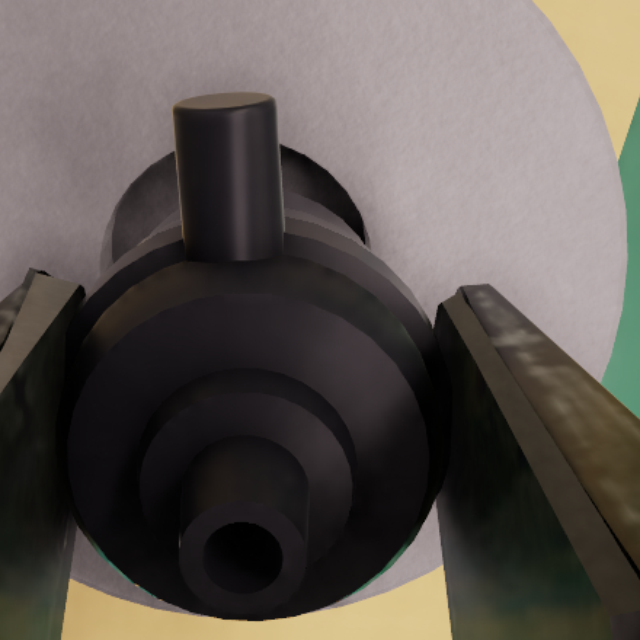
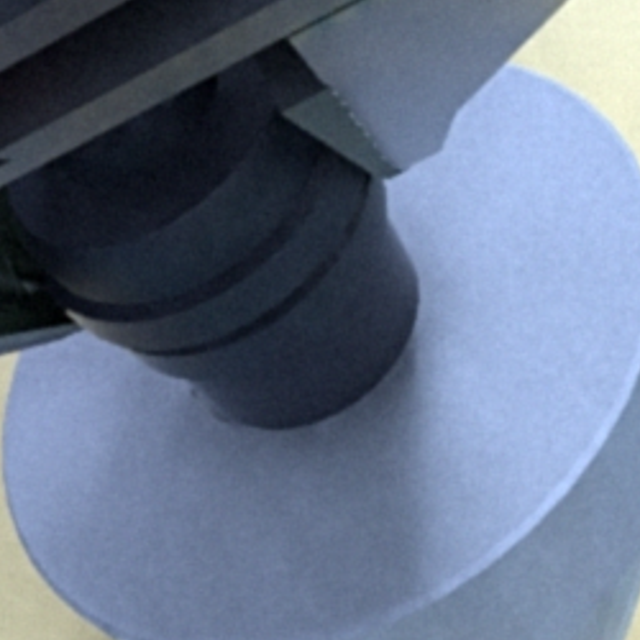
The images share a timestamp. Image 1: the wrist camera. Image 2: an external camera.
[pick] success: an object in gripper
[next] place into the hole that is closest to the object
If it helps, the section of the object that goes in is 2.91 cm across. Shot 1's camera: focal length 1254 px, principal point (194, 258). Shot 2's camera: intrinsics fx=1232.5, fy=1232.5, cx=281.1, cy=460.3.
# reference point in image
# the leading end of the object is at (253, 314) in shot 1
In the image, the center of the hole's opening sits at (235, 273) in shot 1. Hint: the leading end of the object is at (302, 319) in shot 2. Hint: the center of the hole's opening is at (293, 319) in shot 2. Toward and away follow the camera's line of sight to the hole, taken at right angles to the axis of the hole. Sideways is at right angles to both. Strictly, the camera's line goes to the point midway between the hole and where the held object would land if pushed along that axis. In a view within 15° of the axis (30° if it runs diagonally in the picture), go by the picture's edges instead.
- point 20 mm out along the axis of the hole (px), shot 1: (230, 325)
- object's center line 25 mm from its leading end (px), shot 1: (249, 409)
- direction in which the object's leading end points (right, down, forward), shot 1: [0.06, -0.30, 0.95]
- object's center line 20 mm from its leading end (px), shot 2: (220, 216)
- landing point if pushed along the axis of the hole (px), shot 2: (314, 335)
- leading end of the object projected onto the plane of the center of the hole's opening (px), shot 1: (253, 305)

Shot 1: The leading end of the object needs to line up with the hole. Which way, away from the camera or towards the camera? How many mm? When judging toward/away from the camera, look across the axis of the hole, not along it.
3.6 mm towards

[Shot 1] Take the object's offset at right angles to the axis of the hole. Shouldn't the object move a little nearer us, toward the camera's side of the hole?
Yes

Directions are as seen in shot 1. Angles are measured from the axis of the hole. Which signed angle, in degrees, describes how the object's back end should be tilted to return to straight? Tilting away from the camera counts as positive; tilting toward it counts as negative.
-4°

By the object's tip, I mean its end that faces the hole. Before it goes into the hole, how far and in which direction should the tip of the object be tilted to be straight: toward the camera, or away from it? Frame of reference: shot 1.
4° away from the camera

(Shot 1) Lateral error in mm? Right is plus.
2.2 mm

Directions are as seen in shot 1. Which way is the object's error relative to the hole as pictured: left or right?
Right
